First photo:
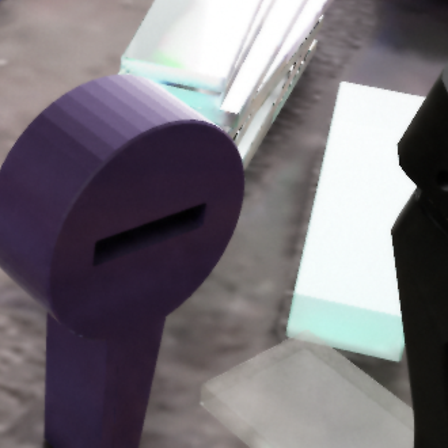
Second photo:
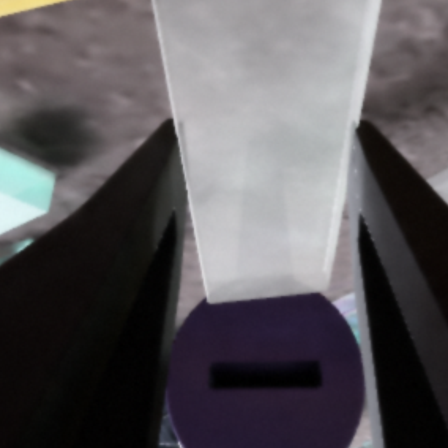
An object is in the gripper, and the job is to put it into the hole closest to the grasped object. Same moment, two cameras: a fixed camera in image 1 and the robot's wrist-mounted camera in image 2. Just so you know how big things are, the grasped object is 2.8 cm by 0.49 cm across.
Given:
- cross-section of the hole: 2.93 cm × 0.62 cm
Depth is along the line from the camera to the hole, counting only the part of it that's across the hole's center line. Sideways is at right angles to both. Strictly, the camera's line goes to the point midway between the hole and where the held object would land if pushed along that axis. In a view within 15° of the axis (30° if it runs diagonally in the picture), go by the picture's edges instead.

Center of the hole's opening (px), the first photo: (150, 233)
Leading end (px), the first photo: (253, 364)
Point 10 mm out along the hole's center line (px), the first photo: (181, 258)
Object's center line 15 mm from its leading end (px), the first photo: (307, 408)
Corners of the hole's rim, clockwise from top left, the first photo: (95, 241), (206, 202), (202, 226), (92, 266)
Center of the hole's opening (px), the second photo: (265, 374)
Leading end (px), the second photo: (267, 287)
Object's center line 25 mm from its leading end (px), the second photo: (267, 243)
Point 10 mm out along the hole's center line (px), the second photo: (265, 363)
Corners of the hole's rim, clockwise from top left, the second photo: (209, 362), (320, 360), (322, 387), (208, 388)
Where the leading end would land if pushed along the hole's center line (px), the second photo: (266, 334)
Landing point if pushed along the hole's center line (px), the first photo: (143, 273)

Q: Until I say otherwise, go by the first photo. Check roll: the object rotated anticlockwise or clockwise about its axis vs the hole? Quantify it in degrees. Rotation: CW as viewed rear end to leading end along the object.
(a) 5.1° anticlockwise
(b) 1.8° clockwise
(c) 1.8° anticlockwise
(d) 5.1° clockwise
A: a

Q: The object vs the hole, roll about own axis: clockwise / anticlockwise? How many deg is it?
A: 5.1° anticlockwise

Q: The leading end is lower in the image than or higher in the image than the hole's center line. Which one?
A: Lower

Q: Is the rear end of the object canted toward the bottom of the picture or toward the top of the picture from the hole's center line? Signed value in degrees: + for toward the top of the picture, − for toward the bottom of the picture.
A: 0.5

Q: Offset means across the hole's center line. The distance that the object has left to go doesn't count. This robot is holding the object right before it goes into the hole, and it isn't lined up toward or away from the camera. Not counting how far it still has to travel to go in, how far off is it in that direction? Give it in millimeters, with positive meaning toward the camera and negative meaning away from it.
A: -6.6 mm

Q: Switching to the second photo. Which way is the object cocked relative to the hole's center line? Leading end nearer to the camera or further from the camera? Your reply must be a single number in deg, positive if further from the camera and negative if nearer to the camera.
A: 0.4
